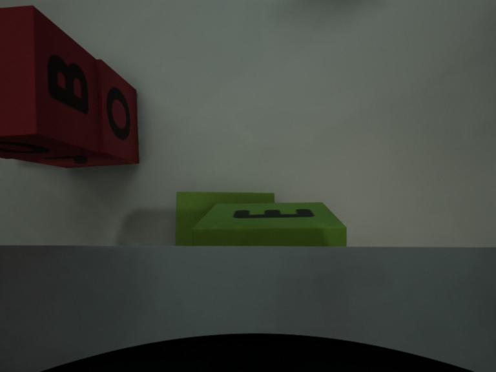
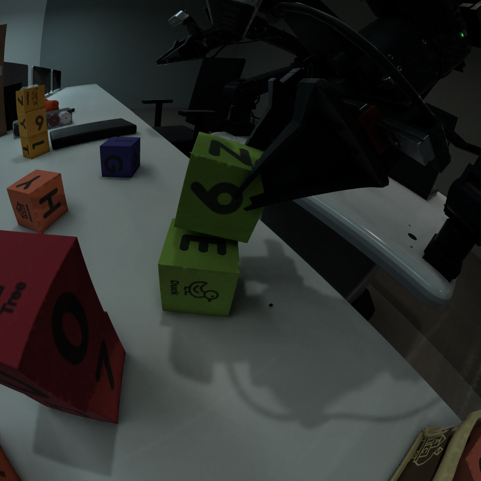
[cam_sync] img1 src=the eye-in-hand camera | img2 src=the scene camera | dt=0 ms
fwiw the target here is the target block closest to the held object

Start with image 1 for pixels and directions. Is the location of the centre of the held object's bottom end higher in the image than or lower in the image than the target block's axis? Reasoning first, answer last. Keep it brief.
Leading end at (269, 254), target block at (224, 241)
Gap along the axis ≈ 8.7 mm
Pushed straight on, it lands at (269, 252)
Its miss has a component of 10.4 px toward the bottom of the picture
Scale that way ≈ 2.03 px/mm
Offset = 10.4 / 2.03 = 5.1 mm
So: lower
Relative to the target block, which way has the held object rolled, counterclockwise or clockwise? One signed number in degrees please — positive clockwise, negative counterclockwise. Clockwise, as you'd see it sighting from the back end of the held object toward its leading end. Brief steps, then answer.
Across its leading end, its midline runs from (217, 255) to (322, 254)
Matched to the target block, that would run from (217, 253) to (322, 256)
So it's rolled about 2° counterclockwise
So: -2
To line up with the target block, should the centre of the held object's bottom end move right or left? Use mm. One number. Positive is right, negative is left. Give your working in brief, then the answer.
Leading end at (269, 254), target block at (224, 241)
Gap along the axis ≈ 8.7 mm
Pushed straight on, it lands at (269, 252)
Its miss has a component of 45.1 px right
Scale that way ≈ 2.01 px/mm
Offset = 45.1 / 2.01 = 22.4 mm
So: -22.4
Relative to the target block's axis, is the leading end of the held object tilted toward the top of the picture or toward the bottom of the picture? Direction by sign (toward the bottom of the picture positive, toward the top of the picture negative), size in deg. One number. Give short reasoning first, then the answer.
Leading end at (269, 254)
10 mm back along its center line: (269, 261)
If it were straight, that would be at (270, 258)
The difference has a component of 3.5 px toward the bottom of the picture
At about 2.29 px/mm, that's 3.5 / 2.29 = 1.5 mm
Its back end leans asin(1.5 / 10) = 9° that way, so its leading end points toward the top of the picture
So: -9
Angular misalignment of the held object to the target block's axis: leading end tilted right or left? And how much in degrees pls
1° right
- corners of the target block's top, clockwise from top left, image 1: (176, 190), (275, 192), (273, 293), (173, 290)
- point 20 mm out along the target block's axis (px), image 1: (219, 246)
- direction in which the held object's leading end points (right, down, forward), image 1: [0.06, -0.11, 0.99]
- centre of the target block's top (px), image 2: (201, 242)
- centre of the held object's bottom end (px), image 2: (212, 214)
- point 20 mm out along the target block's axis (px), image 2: (204, 217)
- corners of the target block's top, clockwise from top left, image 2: (172, 217), (237, 225), (239, 273), (156, 263)
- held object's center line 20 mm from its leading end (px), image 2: (220, 190)
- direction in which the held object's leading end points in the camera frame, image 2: [-0.33, 0.74, 0.59]
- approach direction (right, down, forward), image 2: [-0.18, 0.77, 0.61]
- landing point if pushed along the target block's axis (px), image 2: (210, 223)
